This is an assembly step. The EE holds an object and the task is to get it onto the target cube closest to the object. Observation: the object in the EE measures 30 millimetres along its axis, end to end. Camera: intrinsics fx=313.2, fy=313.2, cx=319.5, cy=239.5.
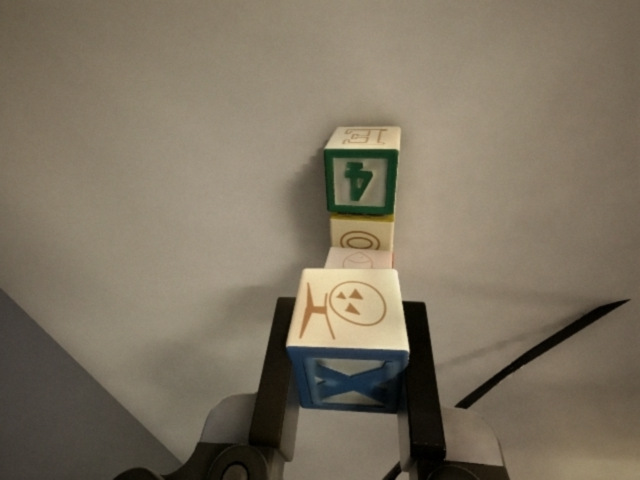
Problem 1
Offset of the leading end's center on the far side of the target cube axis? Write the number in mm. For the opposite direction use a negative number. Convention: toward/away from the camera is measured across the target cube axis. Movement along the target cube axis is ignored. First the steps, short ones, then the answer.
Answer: Leading end at (350, 300), target cube at (360, 234)
Gap along the axis ≈ 46.6 mm
Pushed straight on, it lands at (364, 225)
Its miss has a component of 8.6 px toward the camera
Scale that way ≈ 1.79 px/mm
Offset = 8.6 / 1.79 = 4.8 mm
=> -4.8
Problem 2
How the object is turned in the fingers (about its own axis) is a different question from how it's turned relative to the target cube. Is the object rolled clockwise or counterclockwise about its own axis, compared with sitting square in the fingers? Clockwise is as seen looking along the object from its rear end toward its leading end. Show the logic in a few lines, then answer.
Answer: Across its leading end, its midline runs from (307, 299) to (395, 300)
Square in the fingers, that would run from (307, 298) to (395, 301)
So it's rolled about 2° counterclockwise
=> counterclockwise
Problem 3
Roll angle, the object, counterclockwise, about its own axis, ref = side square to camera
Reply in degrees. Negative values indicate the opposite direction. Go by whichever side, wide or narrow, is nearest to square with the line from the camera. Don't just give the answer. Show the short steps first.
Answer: Across its leading end, its midline runs from (307, 299) to (395, 300)
Square to the camera, that would run from (307, 297) to (395, 302)
So it's rolled about 4° counterclockwise
=> 4
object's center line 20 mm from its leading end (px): (348, 350)
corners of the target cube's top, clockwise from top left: (328, 218), (394, 221), (392, 249), (330, 245)
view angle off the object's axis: 46°
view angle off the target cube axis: 35°
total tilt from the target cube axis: 6°
